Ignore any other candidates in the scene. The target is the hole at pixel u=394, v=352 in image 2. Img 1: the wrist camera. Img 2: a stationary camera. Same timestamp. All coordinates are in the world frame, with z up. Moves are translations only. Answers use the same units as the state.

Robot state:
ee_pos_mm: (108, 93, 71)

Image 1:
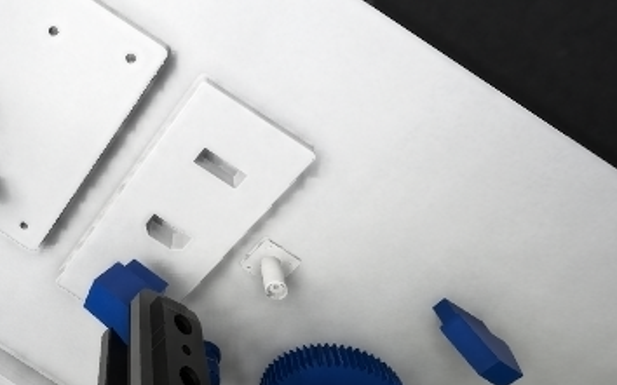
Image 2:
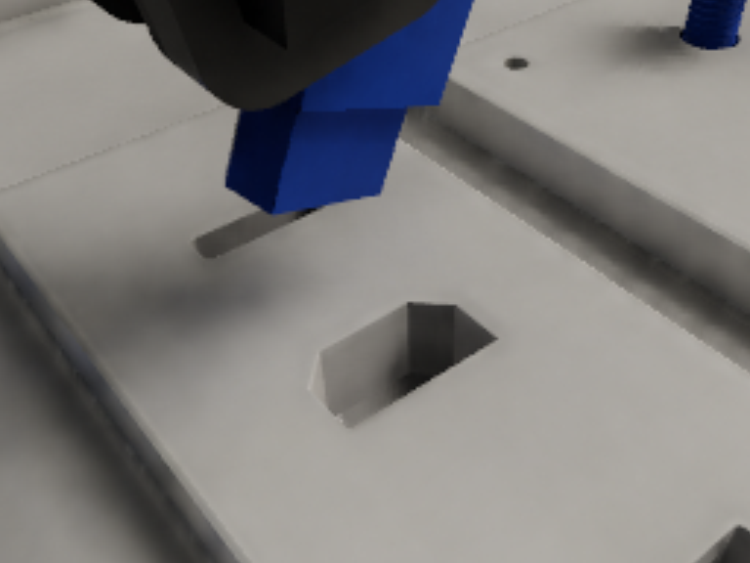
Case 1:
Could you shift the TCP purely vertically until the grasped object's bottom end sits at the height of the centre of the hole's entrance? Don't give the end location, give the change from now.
(0, 0, -13)
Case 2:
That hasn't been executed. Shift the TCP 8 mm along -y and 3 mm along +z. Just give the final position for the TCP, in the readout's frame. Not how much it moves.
(108, 85, 74)
